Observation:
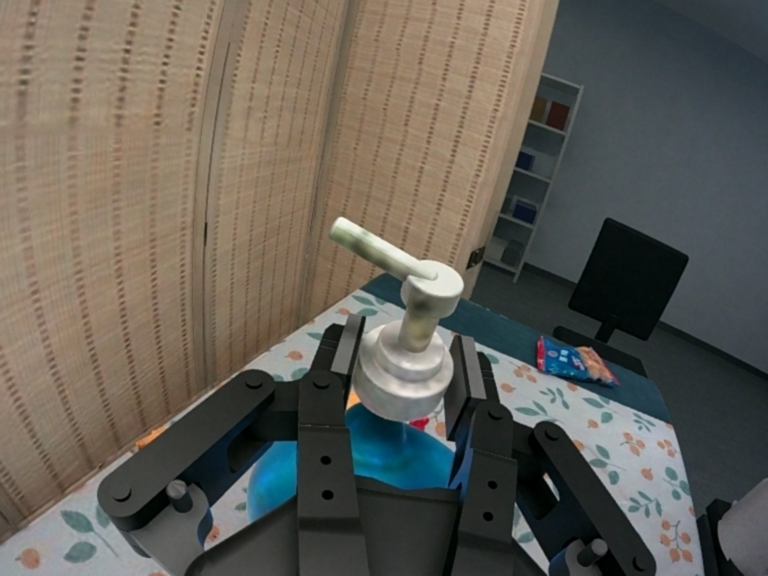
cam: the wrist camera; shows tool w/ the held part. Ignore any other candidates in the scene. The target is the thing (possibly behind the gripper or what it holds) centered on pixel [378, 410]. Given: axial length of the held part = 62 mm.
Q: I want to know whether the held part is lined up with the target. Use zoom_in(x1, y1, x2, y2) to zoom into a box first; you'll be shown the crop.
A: zoom_in(300, 300, 480, 480)
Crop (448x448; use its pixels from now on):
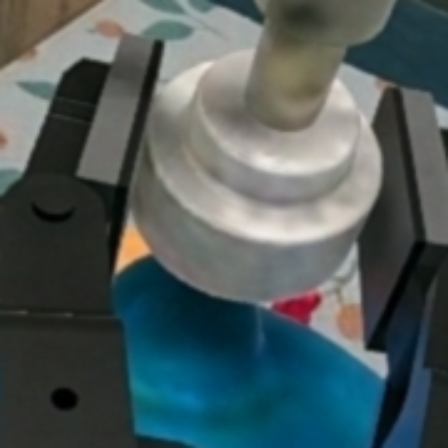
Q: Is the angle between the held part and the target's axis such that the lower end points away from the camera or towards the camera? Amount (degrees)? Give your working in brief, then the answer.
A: Lower end at [242, 208]
30 mm back along its center line: [291, 75]
If it were straight, that would be at [297, 50]
The difference has a component of 21.6 px towards the camera
At about 3.58 px/mm, that's 21.6 / 3.58 = 6.0 mm
Its upper end leans asin(6.0 / 30) = 12° that way, so its lower end points away from the camera
So: away, 12 degrees
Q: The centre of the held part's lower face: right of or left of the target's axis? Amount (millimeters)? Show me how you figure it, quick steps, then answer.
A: Lower end at [242, 208], target at [195, 275]
Gap along the axis ≈ 17.0 mm
Pushed straight on, it lands at [216, 281]
Its miss has a component of 21.7 px right
Scale that way ≈ 5.97 px/mm
Offset = 21.7 / 5.97 = 3.6 mm
So: right, 3.6 mm
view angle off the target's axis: 46 degrees
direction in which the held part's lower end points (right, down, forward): [-0.20, 0.77, 0.61]
